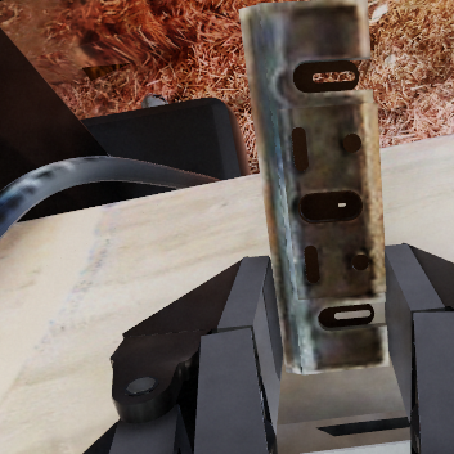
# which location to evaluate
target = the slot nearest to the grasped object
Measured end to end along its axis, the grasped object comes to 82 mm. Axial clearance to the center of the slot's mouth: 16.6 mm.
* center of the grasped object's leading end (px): (337, 369)
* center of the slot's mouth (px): (370, 426)
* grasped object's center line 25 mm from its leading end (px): (328, 273)
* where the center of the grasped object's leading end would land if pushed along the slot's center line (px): (343, 425)
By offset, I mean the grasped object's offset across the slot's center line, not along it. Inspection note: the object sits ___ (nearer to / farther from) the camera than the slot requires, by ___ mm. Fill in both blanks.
Farther from, 1.9 mm
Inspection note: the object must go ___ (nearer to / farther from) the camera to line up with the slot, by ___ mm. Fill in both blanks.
Nearer to, 1.9 mm
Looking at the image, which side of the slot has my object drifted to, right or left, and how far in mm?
Left, 7.2 mm
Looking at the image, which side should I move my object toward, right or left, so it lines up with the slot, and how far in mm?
Right, 7.2 mm
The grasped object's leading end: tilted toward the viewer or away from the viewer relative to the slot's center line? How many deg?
1° toward
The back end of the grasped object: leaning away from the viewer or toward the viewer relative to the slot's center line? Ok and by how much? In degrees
1° away
